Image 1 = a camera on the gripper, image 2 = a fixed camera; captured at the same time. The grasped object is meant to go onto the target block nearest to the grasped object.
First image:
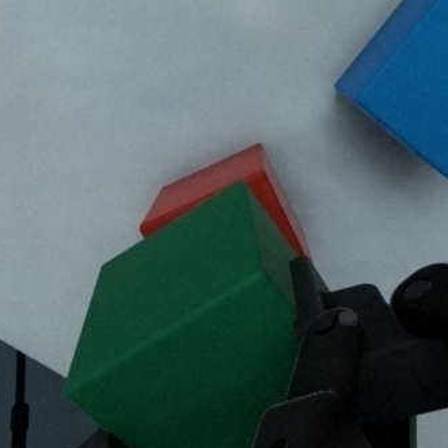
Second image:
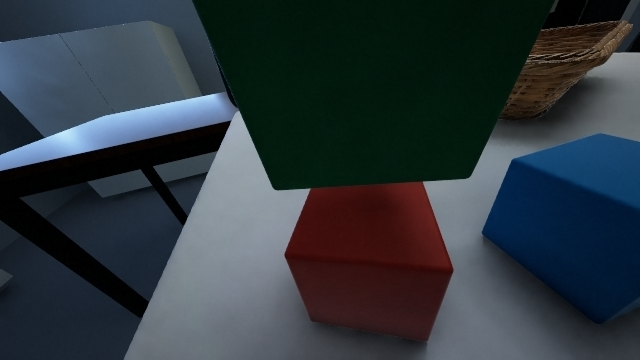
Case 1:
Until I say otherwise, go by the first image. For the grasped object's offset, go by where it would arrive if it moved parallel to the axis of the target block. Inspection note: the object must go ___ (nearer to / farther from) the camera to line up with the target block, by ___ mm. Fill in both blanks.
Farther from, 4.7 mm

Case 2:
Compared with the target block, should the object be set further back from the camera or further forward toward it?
Further back

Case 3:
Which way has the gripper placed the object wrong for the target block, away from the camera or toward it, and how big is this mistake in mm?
Toward the camera, 4.7 mm.

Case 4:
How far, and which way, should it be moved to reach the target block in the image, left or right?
4.1 mm right

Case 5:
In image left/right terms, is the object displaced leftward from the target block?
Yes

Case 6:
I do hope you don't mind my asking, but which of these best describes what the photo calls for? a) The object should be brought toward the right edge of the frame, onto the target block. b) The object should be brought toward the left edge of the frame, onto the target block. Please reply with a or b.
a

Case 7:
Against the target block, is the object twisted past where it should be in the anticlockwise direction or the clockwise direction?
anticlockwise

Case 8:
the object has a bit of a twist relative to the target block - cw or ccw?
ccw

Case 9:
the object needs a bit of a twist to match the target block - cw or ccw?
cw

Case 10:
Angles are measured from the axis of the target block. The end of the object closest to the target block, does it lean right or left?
It leans left.

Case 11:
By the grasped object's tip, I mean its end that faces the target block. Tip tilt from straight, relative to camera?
6° toward the camera.
